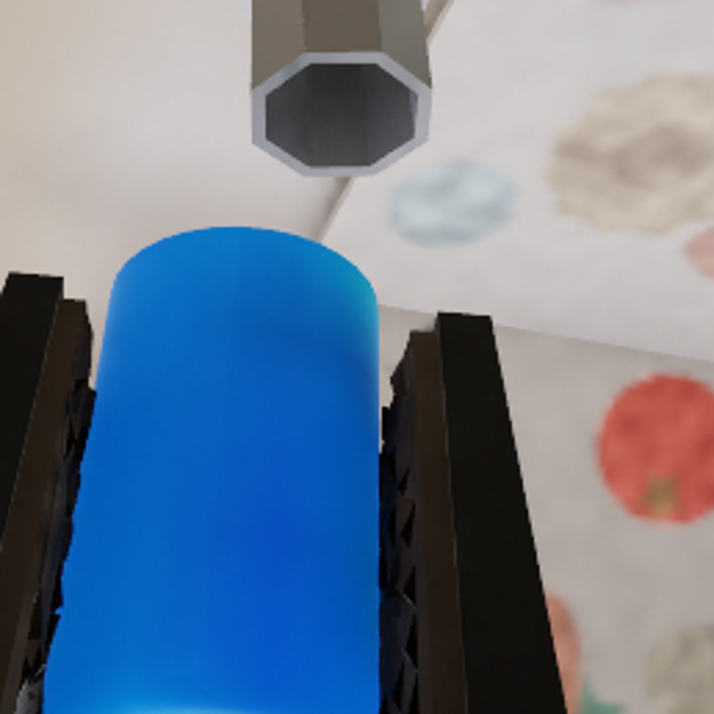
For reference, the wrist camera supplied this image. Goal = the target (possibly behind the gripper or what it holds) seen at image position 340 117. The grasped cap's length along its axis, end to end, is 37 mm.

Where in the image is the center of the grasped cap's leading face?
(245, 305)
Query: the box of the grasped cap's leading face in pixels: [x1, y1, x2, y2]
[111, 224, 377, 375]
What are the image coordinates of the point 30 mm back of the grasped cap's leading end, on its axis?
(215, 656)
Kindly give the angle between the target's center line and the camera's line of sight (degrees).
47 deg
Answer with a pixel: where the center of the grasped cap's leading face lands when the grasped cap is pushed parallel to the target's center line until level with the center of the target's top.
(247, 149)
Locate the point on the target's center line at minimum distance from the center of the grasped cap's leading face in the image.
(349, 272)
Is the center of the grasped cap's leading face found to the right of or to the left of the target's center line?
Left
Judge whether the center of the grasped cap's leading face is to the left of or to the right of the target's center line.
Left
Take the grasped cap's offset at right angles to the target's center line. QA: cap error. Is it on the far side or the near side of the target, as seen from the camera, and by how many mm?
Far side, 4.5 mm
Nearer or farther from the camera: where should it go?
nearer
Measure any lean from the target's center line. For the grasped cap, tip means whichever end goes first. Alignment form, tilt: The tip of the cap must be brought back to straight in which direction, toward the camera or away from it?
The tip must be brought back 2° away from the camera.
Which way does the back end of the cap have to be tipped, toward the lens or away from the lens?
Toward the lens
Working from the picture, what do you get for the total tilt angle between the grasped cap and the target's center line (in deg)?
4 deg
